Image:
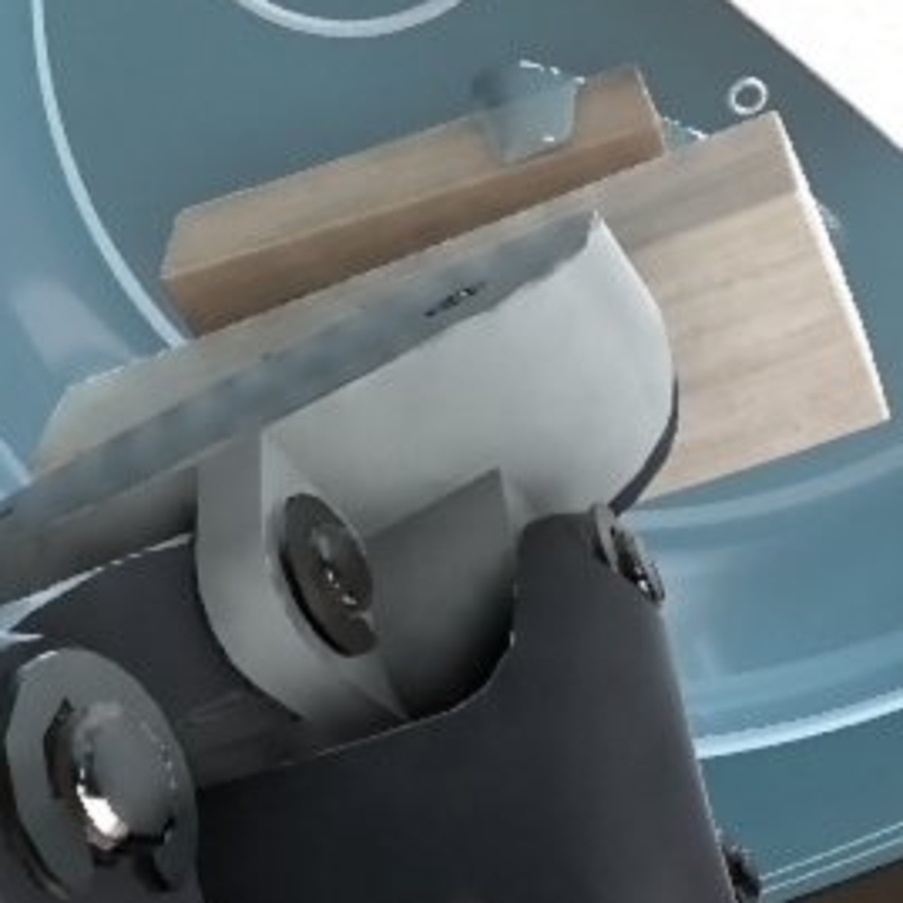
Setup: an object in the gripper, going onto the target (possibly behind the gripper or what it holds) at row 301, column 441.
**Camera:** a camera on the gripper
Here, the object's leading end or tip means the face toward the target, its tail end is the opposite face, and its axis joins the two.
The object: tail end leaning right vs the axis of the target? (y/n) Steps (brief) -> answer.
Leading end at (435, 367)
10 mm back along its center line: (424, 430)
If it were straight, that would be at (439, 432)
The difference has a component of 14.0 px left
At about 9.54 px/mm, that's 14.0 / 9.54 = 1.5 mm
Its tail end leans asin(1.5 / 10) = 9° that way, so its leading end points right
Final answer: No
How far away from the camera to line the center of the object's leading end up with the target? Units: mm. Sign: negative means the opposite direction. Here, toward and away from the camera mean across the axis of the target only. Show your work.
Leading end at (435, 367), target at (441, 301)
Gap along the axis ≈ 8.4 mm
Pushed straight on, it lands at (433, 319)
Its miss has a component of 17.9 px farther from the camera
Scale that way ≈ 6.55 px/mm
Offset = 17.9 / 6.55 = 2.7 mm
Final answer: -2.7
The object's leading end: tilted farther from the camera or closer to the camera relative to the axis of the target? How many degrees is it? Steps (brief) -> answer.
If it were straight, the object would be seen about 43° from end-on
It's seen about 42° from end-on
Its tail end leans 43 - 42 = 1° closer to the camera, so its leading end points farther from the camera
Final answer: Farther, 1 degree
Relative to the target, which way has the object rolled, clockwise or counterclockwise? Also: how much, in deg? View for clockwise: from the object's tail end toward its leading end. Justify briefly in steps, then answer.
Across its leading end, its midline runs from (137, 464) to (824, 225)
Matched to the target, that would run from (105, 424) to (839, 282)
So it's rolled about 10° counterclockwise
Final answer: Counterclockwise, 10 degrees
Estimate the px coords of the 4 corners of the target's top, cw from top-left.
(152, 278), (663, 117), (715, 316), (261, 445)
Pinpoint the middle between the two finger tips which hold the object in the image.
(402, 424)
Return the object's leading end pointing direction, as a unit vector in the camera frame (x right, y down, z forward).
[0.11, -0.52, 0.85]
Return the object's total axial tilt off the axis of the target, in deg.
9 degrees
